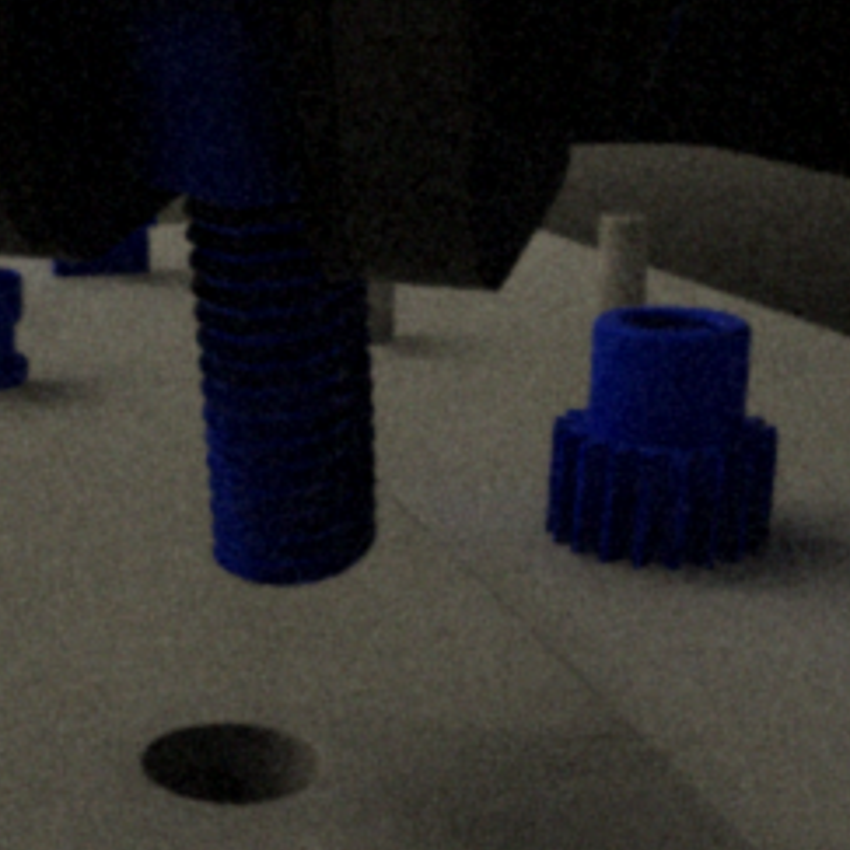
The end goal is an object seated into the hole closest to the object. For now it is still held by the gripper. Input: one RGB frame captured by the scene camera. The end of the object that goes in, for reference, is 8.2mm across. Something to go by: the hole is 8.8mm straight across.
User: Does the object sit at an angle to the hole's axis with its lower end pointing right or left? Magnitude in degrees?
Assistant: 5° right
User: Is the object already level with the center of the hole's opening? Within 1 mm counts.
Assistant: no
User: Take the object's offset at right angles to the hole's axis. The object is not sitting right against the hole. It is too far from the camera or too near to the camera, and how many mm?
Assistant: Too far from the camera, by 2.5 mm.
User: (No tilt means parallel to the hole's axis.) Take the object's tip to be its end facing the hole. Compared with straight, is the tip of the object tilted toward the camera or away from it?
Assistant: The tip is tilted 14° away from the camera.
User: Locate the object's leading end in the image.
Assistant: [295, 542]
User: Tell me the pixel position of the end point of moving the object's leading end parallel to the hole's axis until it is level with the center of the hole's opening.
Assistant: [283, 740]
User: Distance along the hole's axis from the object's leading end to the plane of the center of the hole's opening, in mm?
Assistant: 10.8 mm
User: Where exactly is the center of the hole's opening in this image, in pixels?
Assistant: [232, 759]
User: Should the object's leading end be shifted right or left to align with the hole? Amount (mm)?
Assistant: 2.5 mm left
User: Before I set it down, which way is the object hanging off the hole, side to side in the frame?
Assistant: Right
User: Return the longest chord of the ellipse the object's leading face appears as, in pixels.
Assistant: 165
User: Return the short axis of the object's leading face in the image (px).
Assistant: 89
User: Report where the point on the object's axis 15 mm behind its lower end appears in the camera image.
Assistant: [278, 261]
